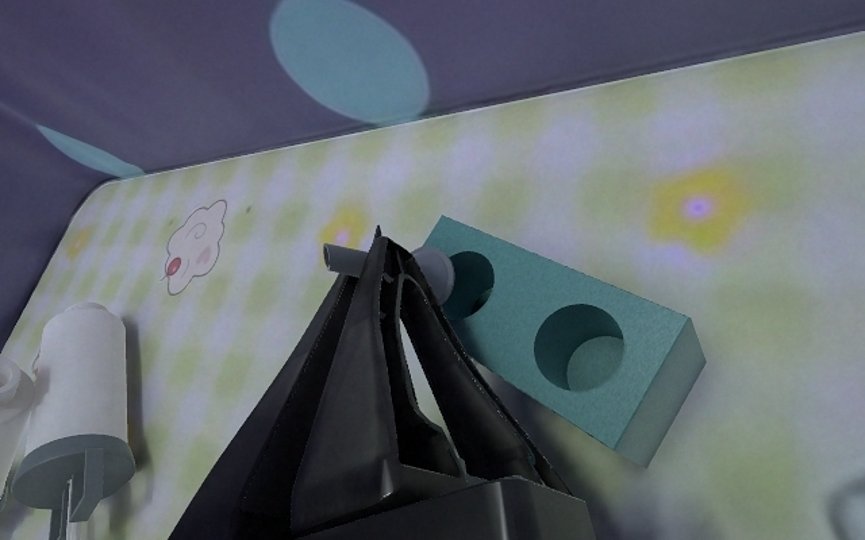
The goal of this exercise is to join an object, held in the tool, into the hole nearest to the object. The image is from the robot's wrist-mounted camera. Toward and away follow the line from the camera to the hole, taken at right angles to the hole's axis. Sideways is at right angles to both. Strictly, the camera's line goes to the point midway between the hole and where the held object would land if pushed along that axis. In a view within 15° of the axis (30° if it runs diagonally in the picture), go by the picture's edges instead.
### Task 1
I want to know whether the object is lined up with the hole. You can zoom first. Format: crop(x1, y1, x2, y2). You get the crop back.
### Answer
crop(250, 100, 550, 400)
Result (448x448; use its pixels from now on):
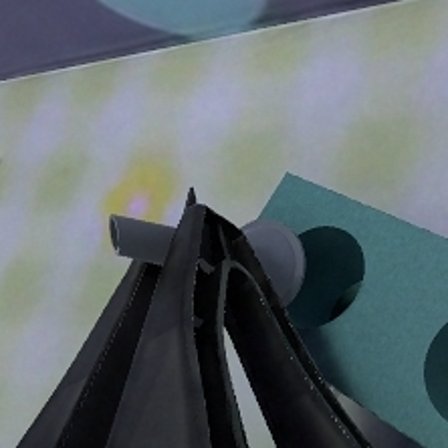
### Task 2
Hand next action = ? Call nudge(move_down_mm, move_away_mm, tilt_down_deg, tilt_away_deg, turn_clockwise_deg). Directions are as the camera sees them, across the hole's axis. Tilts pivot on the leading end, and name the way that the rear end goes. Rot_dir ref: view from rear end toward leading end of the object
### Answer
nudge(-5.1, -8.2, -12, 11, 0)
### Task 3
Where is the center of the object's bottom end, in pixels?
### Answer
[263, 267]
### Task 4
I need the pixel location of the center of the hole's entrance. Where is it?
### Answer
[314, 276]
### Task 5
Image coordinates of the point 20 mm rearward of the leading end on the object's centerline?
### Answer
[208, 255]
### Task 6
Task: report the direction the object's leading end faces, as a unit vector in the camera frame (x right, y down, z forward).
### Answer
[0.51, 0.13, 0.85]
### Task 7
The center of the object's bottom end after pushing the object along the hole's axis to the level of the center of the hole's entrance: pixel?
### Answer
[276, 276]
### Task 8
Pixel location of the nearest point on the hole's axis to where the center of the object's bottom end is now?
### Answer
[302, 266]
